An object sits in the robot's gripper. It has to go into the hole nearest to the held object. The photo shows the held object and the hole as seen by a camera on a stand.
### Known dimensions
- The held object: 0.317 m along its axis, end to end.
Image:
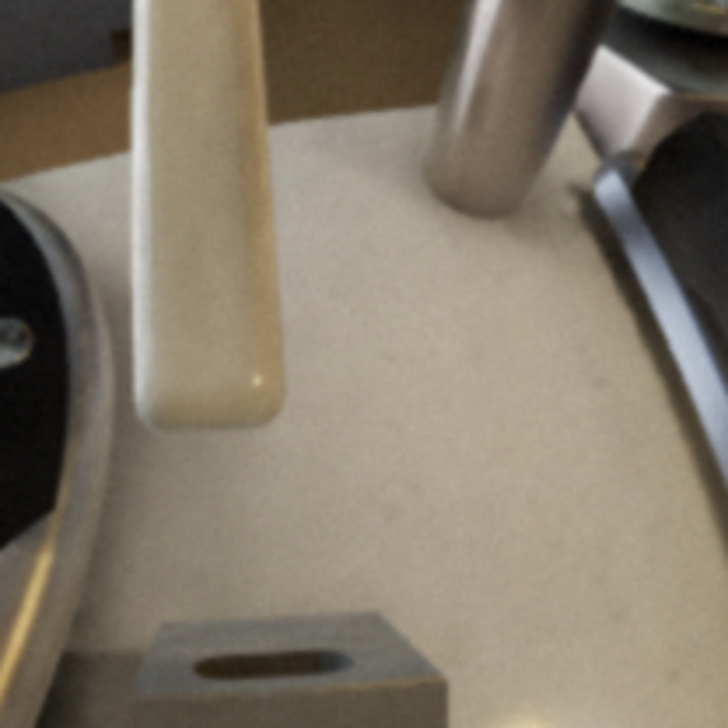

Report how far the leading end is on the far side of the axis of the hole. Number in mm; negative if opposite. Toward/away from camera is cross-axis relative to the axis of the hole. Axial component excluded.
-0.1

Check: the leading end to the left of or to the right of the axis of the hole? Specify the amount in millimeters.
left, 4.9 mm

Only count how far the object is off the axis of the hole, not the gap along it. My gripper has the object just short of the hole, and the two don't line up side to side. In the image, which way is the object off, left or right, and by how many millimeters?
Left, 4.9 mm

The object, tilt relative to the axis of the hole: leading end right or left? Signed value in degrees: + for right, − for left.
+1

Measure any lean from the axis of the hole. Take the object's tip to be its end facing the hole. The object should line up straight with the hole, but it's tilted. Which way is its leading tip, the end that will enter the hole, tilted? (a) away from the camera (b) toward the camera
b

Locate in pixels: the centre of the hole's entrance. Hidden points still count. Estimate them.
[273, 664]

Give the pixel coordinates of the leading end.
[212, 431]

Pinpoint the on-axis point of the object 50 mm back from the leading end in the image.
[194, 33]

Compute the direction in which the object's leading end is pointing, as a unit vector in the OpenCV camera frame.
[0.07, 0.99, -0.09]

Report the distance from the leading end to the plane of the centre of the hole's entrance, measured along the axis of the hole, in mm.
23.9 mm

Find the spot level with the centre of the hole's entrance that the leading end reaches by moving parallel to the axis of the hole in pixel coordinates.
[225, 667]

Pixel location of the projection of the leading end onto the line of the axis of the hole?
[261, 428]
